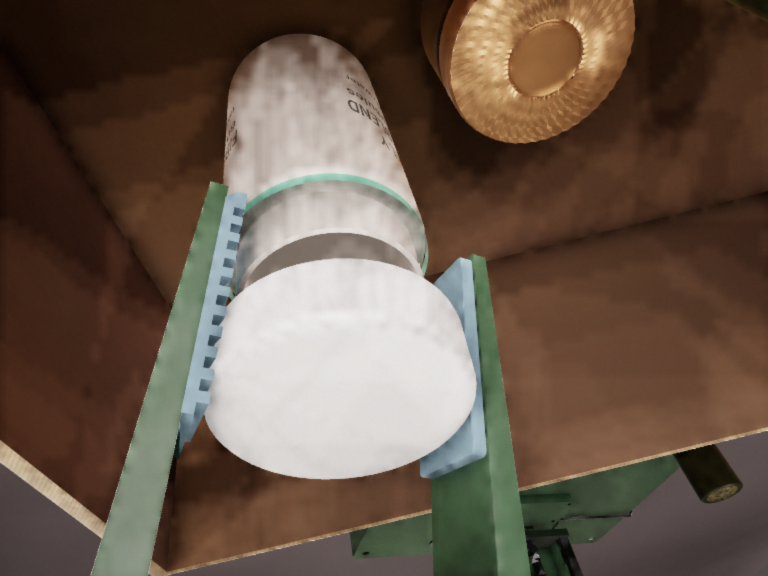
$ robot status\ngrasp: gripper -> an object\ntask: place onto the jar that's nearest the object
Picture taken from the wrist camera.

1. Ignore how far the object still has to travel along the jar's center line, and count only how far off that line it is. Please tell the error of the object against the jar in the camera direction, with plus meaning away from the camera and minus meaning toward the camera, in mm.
-1.9 mm
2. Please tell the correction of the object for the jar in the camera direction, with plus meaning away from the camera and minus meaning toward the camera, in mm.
+1.9 mm
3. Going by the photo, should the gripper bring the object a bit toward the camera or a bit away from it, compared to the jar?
A bit away from the camera, 1.9 mm.
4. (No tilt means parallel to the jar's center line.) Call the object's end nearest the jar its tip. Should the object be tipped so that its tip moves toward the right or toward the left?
Its tip should move toward the left.
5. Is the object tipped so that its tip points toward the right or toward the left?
Its tip points toward the right.
